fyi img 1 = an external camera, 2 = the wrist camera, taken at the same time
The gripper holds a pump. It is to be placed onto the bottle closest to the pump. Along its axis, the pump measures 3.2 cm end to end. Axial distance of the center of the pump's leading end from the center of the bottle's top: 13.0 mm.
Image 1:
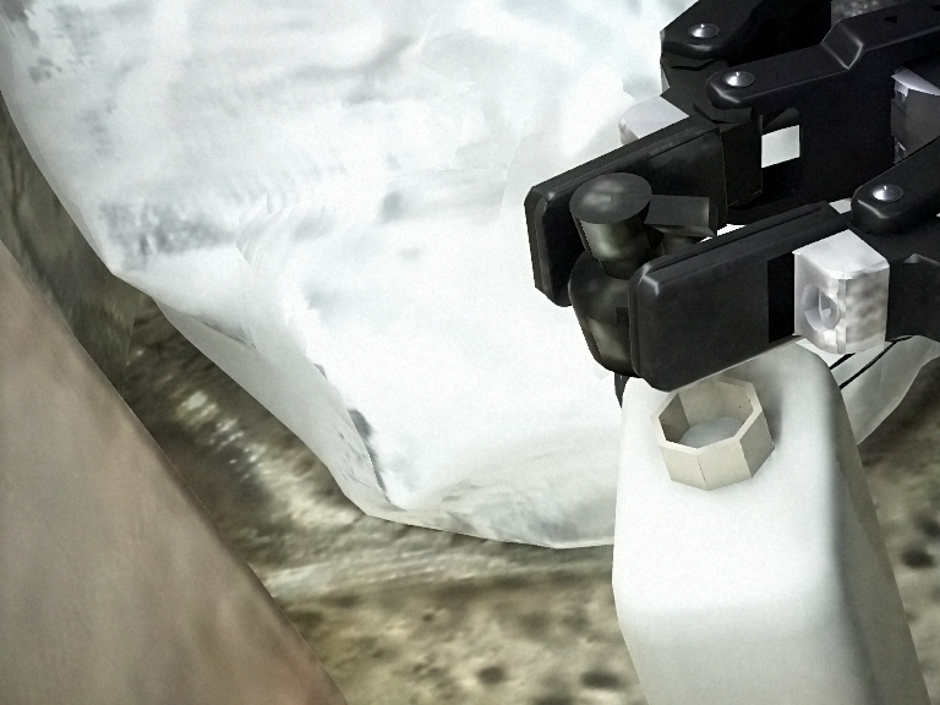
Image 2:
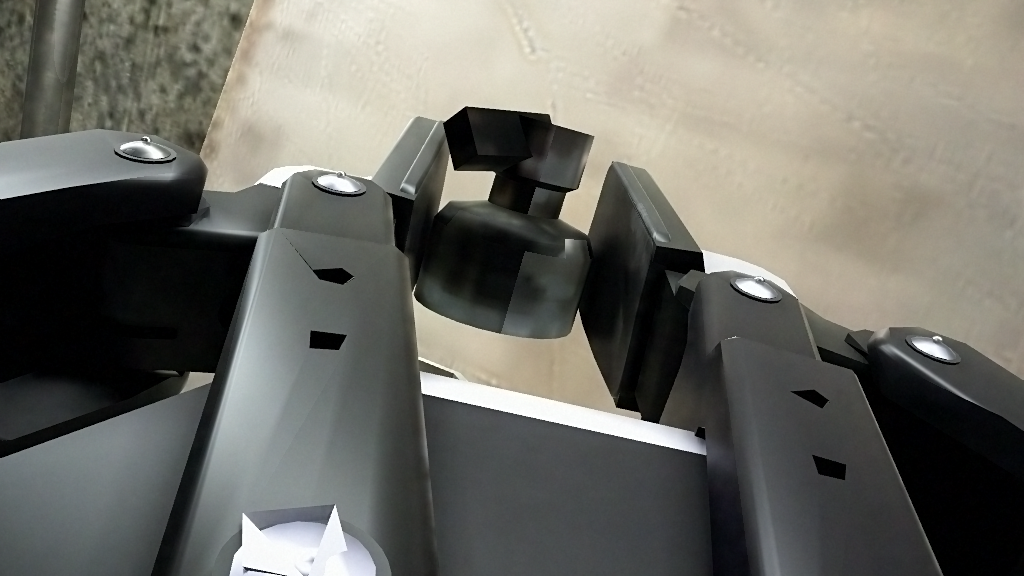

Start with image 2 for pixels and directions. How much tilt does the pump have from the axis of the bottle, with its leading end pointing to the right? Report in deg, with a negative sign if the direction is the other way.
0
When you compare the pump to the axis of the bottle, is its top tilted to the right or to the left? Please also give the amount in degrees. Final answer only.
0°
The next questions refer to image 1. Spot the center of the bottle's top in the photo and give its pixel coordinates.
(705, 414)
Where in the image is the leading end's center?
(660, 334)
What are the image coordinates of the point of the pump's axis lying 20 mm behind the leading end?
(627, 245)
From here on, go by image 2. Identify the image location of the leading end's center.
(492, 314)
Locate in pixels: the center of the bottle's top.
(416, 376)
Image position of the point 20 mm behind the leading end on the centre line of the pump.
(529, 190)
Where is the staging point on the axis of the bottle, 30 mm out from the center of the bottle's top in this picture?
(466, 193)
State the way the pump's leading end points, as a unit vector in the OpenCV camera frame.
[-0.28, 0.94, 0.18]
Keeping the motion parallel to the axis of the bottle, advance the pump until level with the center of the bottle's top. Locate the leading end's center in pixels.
(470, 391)
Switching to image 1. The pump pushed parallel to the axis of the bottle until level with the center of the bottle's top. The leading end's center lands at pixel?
(679, 389)
